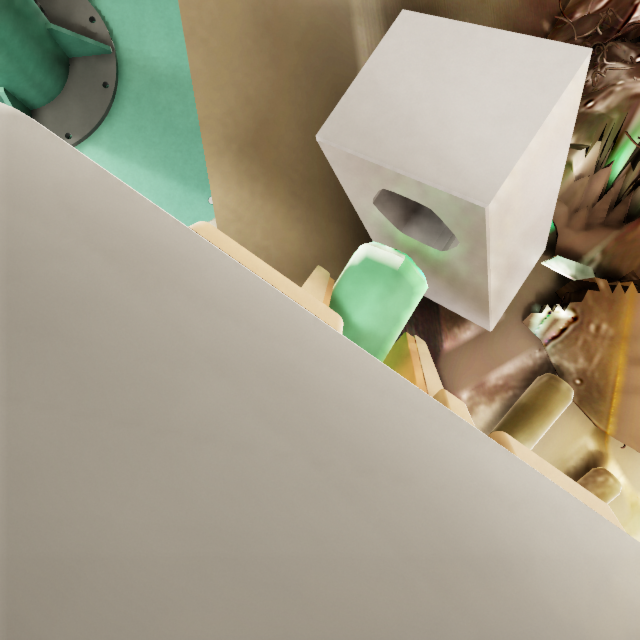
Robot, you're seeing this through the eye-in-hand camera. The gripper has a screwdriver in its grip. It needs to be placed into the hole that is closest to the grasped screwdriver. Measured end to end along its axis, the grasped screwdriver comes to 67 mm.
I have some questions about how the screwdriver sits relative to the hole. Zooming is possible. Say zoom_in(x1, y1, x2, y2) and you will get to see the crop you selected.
zoom_in(300, 150, 500, 350)
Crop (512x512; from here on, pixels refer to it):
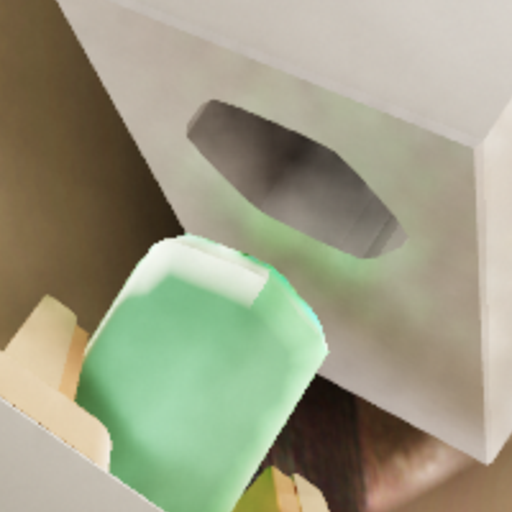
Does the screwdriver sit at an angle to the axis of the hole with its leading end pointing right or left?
left
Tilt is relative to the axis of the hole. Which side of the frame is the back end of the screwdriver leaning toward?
Right
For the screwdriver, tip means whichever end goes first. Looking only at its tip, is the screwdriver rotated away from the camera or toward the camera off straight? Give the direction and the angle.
Away from the camera, 11°
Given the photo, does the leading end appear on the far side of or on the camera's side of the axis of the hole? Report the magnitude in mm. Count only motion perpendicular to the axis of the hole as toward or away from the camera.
far side, 20 mm
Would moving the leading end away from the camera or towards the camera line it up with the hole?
towards
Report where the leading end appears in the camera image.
(243,286)
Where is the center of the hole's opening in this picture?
(292,184)
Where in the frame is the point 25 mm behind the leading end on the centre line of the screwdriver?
(130,467)
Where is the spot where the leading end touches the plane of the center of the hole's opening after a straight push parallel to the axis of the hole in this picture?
(273,241)
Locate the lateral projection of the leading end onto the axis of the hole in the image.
(256,236)
